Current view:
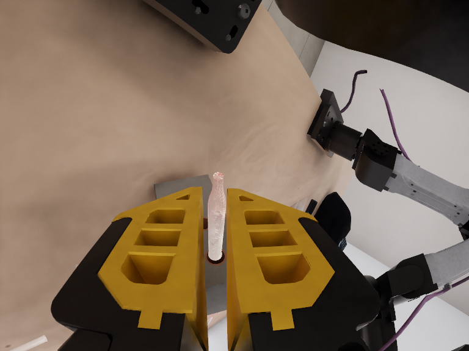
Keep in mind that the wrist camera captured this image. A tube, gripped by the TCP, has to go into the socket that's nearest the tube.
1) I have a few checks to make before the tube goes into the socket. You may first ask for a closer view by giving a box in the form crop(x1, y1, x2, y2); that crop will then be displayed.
crop(150, 190, 260, 300)
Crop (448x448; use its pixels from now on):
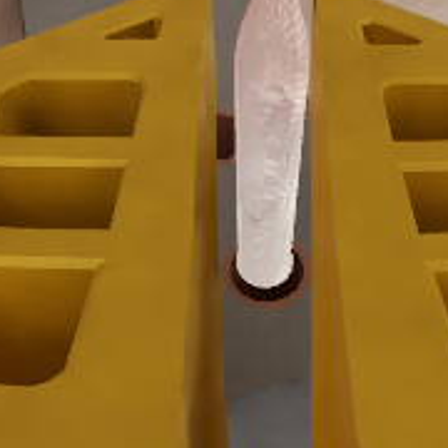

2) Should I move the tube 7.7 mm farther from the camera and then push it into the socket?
Not yet. Swing the tube's back end 9° farther from the camera, pivoting on its leading end. Then make that move, and push it straight in.
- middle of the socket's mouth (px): [266, 270]
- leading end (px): [264, 262]
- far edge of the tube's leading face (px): [264, 236]
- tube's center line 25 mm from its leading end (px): [268, 172]
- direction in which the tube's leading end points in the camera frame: [-0.09, 0.67, 0.74]
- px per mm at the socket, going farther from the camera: 5.7
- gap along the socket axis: 14.6 mm
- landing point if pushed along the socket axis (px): [265, 315]
